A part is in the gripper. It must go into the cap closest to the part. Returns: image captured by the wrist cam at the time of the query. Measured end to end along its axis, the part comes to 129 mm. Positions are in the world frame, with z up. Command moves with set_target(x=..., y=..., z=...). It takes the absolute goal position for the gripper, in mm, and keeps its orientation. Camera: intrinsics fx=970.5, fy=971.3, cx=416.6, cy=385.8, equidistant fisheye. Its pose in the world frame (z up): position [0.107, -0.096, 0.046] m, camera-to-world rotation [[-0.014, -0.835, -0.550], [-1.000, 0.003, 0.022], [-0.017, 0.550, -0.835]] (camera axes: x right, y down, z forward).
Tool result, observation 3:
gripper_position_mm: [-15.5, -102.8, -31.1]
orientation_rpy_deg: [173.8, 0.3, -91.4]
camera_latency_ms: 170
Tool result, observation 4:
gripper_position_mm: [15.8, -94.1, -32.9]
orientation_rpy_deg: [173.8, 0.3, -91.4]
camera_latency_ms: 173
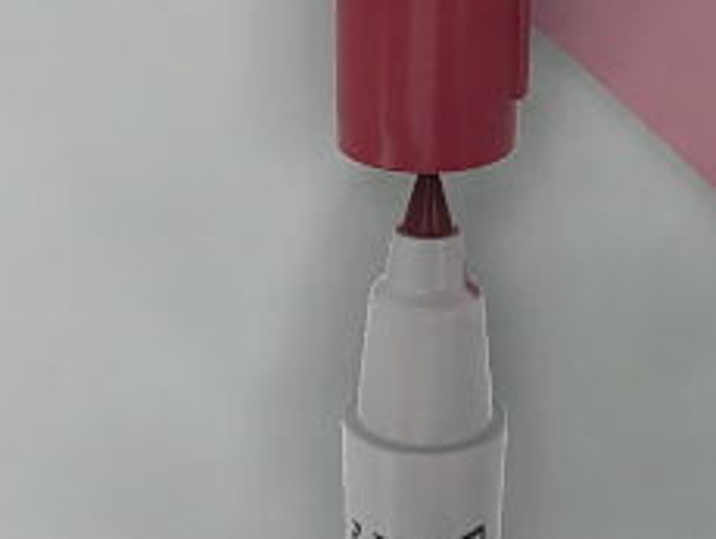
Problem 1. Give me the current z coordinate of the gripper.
-32.9
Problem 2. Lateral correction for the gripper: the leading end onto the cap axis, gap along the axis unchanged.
set_target(x=15.8, y=-93.9, z=-31.4)
